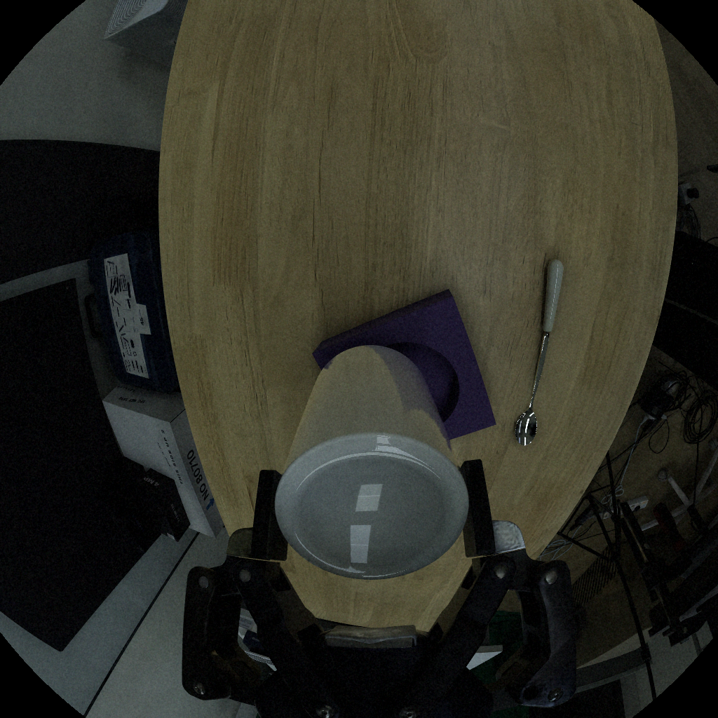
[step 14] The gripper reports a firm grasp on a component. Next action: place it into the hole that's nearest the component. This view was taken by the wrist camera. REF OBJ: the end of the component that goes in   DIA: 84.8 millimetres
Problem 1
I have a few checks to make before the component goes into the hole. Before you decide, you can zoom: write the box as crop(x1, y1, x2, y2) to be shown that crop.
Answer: crop(190, 320, 540, 670)
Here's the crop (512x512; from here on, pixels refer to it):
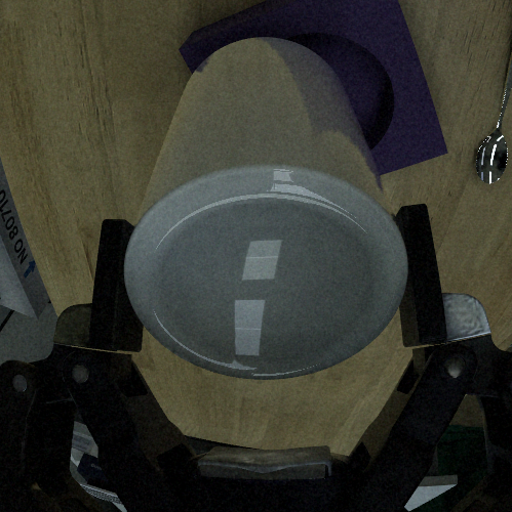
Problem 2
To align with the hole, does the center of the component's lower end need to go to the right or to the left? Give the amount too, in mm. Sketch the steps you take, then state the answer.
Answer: Leading end at (264, 122), hole at (317, 106)
Gap along the axis ≈ 31.5 mm
Pushed straight in, it lands at (272, 92)
Its miss has a component of 46.6 px to the left
Scale that way ≈ 1.81 px/mm
Offset = 46.6 / 1.81 = 25.7 mm
Answer: Right, 25.7 mm
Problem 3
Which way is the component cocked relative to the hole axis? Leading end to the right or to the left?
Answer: Left
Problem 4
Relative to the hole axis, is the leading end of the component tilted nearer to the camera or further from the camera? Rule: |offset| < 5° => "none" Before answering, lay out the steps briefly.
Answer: If it were straight, the component would be seen about 32° from end-on
It's seen about 19° from end-on
Its rear end leans 32 - 19 = 13° nearer to the camera, so its leading end points further from the camera
Answer: Further
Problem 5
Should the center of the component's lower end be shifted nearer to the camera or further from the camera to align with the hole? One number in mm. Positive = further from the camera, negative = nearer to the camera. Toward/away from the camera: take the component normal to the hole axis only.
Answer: 4.2
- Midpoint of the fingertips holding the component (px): (263, 196)
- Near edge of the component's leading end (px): (274, 36)
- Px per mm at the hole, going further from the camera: 1.6
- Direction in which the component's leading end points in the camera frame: [0.03, -0.19, 0.98]
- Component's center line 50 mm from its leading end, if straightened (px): (247, 187)
